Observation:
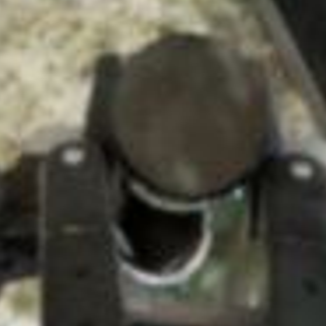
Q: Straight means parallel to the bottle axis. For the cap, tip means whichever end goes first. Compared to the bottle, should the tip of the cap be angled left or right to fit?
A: Right.
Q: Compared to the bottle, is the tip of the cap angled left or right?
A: Left.
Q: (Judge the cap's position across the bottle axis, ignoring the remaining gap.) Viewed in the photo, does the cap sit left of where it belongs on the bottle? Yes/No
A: No
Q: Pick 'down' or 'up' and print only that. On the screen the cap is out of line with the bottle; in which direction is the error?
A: up
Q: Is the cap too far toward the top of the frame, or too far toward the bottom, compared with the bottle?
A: Too far toward the top
